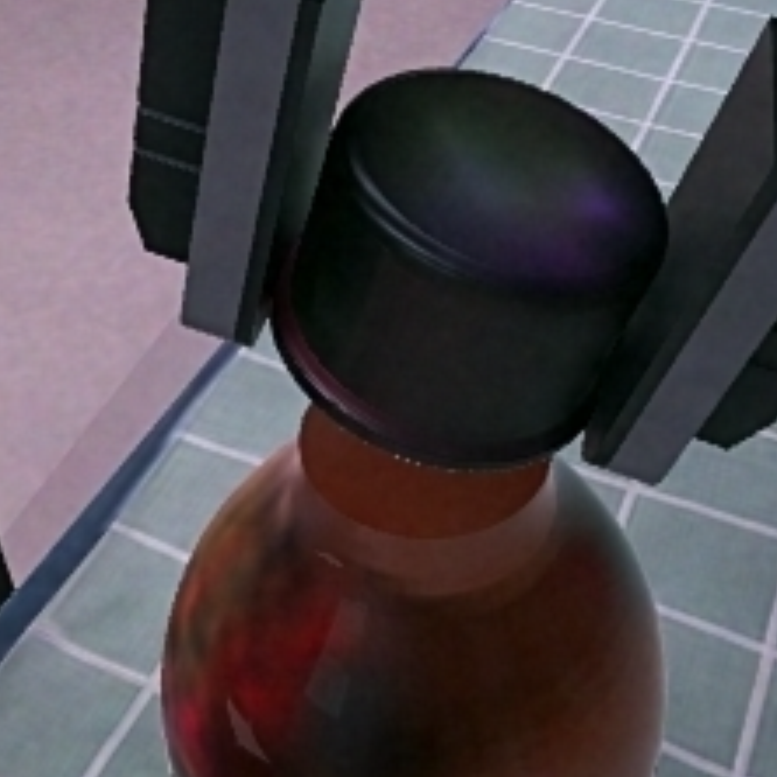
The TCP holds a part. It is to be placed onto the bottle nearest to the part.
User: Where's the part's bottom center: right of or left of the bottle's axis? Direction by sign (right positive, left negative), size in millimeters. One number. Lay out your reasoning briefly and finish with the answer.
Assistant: Bottom at [437, 334], bottle at [425, 438]
Gap along the axis ≈ 12.5 mm
Pushed straight on, it lands at [432, 423]
Its miss has a component of 6.2 px right
Scale that way ≈ 9.62 px/mm
Offset = 6.2 / 9.62 = 0.6 mm
=> 0.6
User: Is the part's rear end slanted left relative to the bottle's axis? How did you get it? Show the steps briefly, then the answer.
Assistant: Bottom at [437, 334]
20 mm back along its center line: [505, 176]
If it were straight, that would be at [448, 160]
The difference has a component of 58.0 px right
At about 11.75 px/mm, that's 58.0 / 11.75 = 4.9 mm
Its rear end leans asin(4.9 / 20) = 14° that way, so its bottom points left
=> no
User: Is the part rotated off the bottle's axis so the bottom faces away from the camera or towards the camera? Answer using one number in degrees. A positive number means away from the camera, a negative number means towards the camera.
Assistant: 3
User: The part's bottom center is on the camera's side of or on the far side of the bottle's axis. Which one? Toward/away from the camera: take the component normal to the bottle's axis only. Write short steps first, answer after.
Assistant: Bottom at [437, 334], bottle at [425, 438]
Gap along the axis ≈ 12.5 mm
Pushed straight on, it lands at [432, 423]
Its miss has a component of 15.3 px away from the camera
Scale that way ≈ 6.99 px/mm
Offset = 15.3 / 6.99 = 2.2 mm
=> far side
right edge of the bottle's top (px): [554, 445]
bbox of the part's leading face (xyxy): [267, 216, 599, 473]
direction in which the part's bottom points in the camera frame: [-0.26, 0.65, 0.72]
